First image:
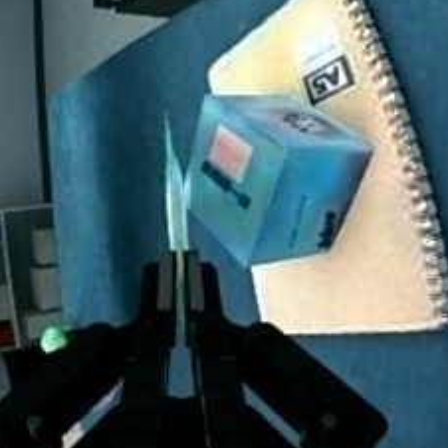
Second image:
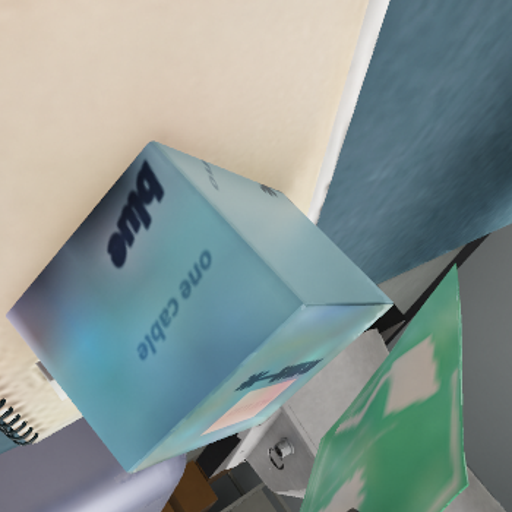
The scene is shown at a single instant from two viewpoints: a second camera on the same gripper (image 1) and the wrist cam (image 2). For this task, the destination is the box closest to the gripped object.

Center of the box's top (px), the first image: [224, 178]
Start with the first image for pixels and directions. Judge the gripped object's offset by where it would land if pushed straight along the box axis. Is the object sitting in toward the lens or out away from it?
in
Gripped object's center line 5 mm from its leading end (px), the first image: [175, 213]
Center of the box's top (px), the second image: [278, 379]
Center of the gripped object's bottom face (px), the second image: [345, 442]
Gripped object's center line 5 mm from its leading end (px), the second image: [361, 451]
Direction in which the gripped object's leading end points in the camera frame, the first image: [1.00, -0.08, -0.03]
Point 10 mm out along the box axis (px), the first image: [209, 179]
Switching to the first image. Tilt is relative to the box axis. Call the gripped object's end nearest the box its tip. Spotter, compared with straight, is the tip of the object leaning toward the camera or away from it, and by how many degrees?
Toward the camera, 28°
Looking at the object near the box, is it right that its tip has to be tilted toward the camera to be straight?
No
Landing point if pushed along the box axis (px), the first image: [232, 207]
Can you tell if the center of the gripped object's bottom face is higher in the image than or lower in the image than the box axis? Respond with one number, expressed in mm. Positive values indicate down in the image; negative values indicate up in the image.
16
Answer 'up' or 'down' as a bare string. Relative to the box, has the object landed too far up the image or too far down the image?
down
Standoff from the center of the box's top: 30 mm
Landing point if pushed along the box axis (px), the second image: [284, 360]
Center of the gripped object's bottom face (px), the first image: [185, 212]
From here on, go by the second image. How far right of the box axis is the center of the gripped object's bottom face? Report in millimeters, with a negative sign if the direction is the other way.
5
